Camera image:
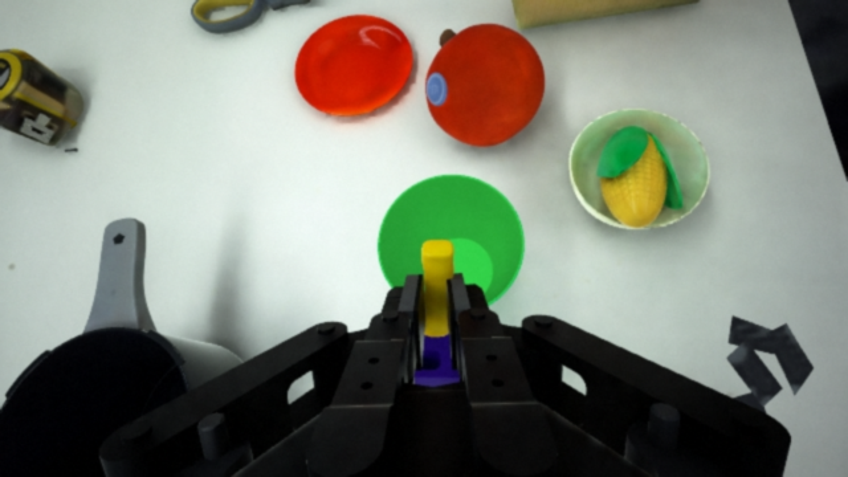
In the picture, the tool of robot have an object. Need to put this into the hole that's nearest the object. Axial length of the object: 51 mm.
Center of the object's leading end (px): [436, 329]
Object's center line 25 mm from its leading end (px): [436, 293]
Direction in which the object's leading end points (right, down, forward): [0.01, 0.75, 0.66]
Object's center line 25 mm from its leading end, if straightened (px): [437, 294]
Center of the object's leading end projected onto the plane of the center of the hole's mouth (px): [435, 356]
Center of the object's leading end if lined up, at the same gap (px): [427, 332]
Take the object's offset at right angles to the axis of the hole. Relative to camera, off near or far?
Far
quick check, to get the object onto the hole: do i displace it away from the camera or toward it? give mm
toward the camera, 2 mm
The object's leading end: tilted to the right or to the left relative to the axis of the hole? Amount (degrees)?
0°
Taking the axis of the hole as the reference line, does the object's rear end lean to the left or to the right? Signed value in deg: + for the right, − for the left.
0
